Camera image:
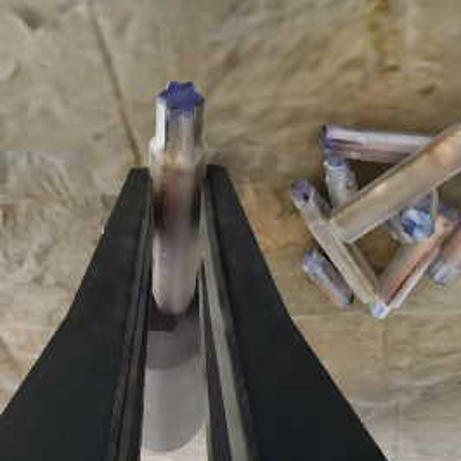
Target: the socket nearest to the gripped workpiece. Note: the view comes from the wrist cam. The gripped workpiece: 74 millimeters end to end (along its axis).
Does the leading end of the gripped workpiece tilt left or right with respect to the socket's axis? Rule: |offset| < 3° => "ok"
ok

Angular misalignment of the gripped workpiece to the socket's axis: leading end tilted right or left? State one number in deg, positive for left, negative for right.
1.0

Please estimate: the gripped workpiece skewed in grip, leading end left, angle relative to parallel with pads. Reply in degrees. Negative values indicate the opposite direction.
0.1
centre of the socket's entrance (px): [161, 301]
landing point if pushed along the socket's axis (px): [172, 294]
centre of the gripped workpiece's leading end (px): [172, 292]

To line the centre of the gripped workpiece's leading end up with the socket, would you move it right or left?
left

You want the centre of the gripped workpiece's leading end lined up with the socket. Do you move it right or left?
left
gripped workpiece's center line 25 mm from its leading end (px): [174, 243]

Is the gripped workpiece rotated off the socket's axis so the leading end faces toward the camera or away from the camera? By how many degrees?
away, 6.2°

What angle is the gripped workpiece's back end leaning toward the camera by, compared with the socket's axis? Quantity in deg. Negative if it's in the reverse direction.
6.2

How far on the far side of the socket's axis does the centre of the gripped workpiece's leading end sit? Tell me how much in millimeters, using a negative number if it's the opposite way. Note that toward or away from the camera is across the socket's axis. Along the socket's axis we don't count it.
1.6

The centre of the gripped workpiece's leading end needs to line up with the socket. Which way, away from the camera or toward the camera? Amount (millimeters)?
toward, 1.6 mm
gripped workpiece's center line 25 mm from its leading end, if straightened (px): [172, 230]
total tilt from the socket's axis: 6.3°
